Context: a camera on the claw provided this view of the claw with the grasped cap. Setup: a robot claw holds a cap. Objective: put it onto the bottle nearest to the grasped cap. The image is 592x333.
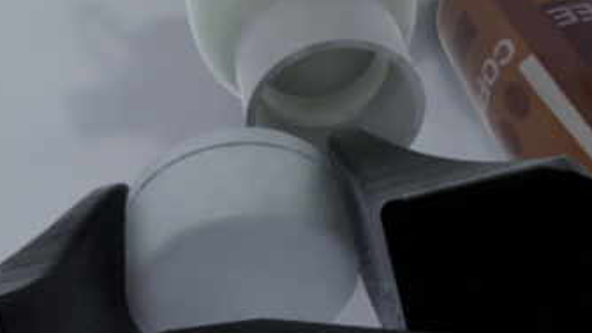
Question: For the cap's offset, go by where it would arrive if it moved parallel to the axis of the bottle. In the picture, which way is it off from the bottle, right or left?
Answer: left

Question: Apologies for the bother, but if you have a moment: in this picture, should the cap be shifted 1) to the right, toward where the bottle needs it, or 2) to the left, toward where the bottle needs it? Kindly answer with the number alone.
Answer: 1

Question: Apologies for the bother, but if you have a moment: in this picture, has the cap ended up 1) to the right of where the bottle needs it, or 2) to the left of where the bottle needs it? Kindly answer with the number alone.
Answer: 2

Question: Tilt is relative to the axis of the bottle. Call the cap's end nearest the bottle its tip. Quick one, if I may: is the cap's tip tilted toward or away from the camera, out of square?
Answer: Toward

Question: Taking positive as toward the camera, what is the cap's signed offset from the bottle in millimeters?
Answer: -10.4 mm

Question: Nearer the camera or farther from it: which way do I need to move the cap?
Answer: Nearer the camera.
